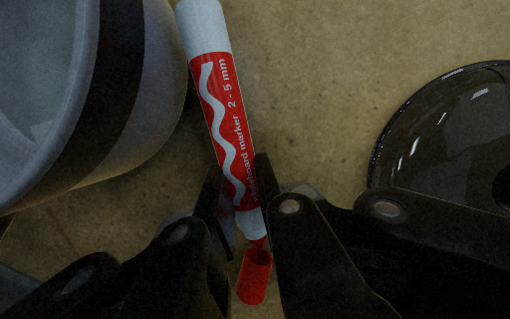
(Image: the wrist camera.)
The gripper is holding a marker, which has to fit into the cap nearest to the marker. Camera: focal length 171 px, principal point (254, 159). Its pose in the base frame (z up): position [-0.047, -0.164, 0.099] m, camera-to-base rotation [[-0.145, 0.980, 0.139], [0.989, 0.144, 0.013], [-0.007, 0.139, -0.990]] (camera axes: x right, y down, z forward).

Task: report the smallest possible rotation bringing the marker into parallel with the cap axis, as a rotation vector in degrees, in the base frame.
[-1, -6, -26]
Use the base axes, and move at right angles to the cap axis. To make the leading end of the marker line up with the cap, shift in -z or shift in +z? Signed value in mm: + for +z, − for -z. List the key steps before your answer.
Move right ≈ 0.4 mm, along [0.08, 0.98, 0.18]
Move away from the camera ≈ 7.1 mm, along [0.01, 0.18, -0.98]
z: 0.4 × 0.18 + 7.1 × -0.98 = -6.9 mm
=> -6.9
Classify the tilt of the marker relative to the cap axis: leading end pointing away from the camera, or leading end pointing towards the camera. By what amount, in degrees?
11° away
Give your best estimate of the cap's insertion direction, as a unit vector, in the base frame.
[1.00, -0.08, 0.00]
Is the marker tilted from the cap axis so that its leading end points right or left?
Right
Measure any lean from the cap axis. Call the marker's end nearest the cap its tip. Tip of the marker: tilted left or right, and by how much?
Right by 24°
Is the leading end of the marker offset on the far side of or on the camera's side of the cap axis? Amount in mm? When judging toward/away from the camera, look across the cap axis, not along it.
7.1 mm to the camera's side
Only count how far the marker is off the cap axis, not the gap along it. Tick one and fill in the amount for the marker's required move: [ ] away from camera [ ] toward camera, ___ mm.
Away from camera, 7.1 mm
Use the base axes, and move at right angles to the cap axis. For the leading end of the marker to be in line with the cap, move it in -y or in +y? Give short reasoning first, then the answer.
Move right ≈ 0.4 mm, along [0.08, 0.98, 0.18]
Move away from the camera ≈ 7.1 mm, along [0.01, 0.18, -0.98]
y: 0.4 × 0.98 + 7.1 × 0.18 = 1.7 mm
=> +y
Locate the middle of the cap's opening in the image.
(258, 256)
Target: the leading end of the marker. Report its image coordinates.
(260, 247)
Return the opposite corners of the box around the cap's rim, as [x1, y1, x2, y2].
[247, 248, 270, 265]
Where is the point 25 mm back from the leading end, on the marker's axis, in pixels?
(249, 205)
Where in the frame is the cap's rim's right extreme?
(270, 260)
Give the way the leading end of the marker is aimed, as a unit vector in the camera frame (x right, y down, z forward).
[0.22, 0.95, 0.23]
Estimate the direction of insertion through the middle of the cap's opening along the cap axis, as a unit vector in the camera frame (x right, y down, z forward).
[-0.22, 0.97, 0.14]
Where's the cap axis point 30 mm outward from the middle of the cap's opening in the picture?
(271, 207)
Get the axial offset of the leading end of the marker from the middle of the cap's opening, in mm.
10.2
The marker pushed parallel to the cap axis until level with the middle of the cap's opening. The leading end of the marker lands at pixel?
(256, 264)
